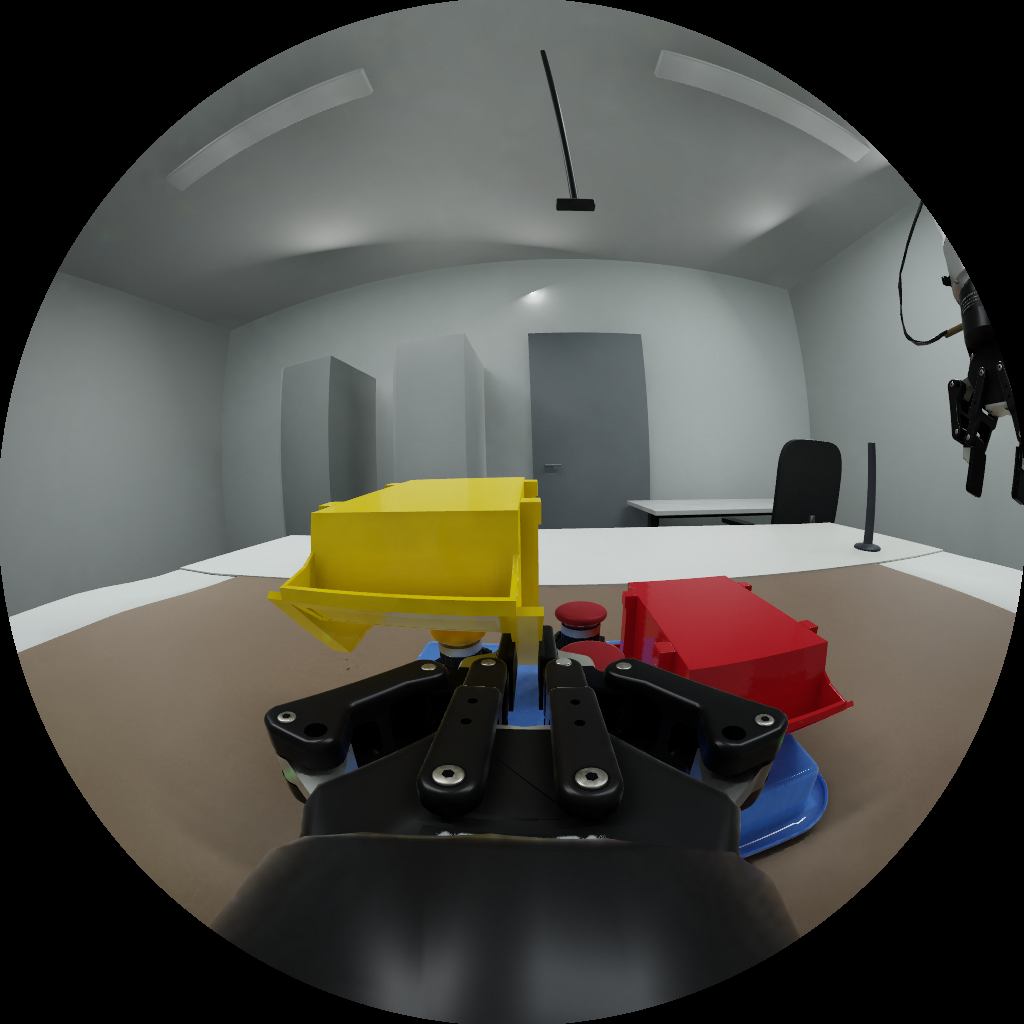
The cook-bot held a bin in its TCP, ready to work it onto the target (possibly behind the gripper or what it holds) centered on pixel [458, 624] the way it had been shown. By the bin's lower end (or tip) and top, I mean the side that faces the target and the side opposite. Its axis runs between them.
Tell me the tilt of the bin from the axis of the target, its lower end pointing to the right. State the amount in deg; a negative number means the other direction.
0.3
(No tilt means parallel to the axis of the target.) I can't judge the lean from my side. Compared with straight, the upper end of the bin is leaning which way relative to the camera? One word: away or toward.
toward
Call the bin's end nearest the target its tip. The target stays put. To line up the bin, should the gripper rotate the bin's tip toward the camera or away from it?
Rotate the tip 4.4° toward the camera.
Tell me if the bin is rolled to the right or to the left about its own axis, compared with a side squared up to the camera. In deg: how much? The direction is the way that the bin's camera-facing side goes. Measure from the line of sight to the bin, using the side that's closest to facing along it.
left, 13.6°
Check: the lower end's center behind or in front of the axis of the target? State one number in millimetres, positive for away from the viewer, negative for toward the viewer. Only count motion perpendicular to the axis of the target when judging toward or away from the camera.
-2.4
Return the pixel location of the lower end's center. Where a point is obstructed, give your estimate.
(455,602)
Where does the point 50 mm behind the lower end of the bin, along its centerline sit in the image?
(450,530)
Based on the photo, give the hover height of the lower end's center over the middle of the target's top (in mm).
17.1 mm
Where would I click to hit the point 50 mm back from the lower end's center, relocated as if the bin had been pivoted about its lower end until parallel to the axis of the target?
(450,529)
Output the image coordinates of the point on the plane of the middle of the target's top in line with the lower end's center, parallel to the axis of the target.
(457,625)
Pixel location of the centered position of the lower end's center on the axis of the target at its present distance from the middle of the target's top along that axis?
(456,601)
